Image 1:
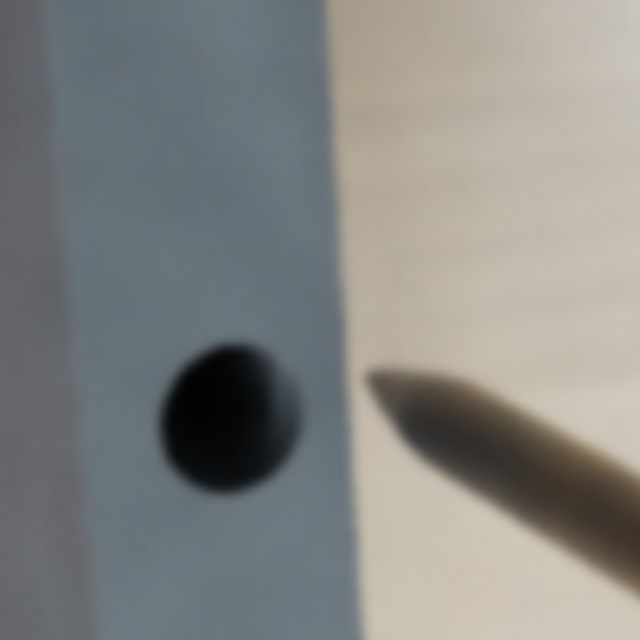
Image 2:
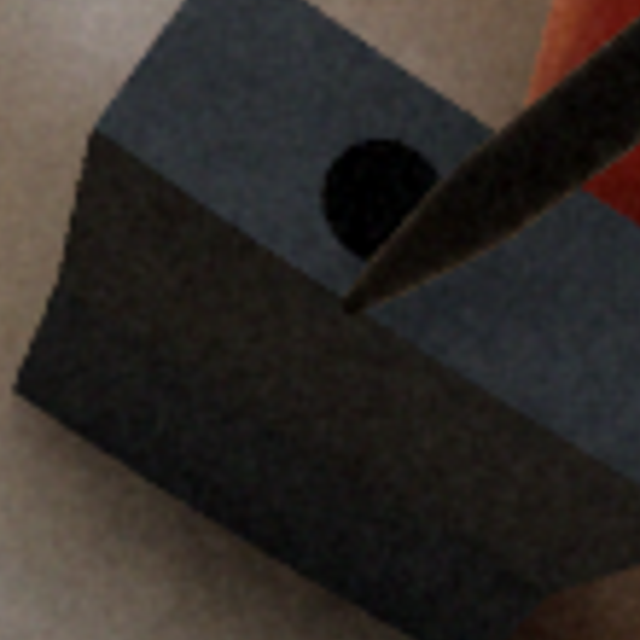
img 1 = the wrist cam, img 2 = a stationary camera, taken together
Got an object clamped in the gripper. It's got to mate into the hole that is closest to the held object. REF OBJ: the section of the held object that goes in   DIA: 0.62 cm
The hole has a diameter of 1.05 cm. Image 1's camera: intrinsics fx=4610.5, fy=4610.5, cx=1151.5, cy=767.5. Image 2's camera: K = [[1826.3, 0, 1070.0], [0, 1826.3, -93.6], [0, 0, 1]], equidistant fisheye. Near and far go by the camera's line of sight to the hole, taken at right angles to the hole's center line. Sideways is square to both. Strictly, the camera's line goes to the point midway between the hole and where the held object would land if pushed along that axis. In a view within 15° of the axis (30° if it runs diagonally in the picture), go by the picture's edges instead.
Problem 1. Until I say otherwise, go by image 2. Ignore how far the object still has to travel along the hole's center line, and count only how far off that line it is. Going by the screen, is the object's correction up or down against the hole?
The correction is up on the screen.

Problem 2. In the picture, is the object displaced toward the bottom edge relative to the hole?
Yes

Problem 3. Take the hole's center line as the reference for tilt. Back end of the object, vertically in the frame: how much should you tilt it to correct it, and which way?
9°, down

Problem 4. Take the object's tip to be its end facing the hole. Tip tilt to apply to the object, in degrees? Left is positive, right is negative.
-12°

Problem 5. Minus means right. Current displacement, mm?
2.0 mm

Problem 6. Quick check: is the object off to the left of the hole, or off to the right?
It's off to the left.
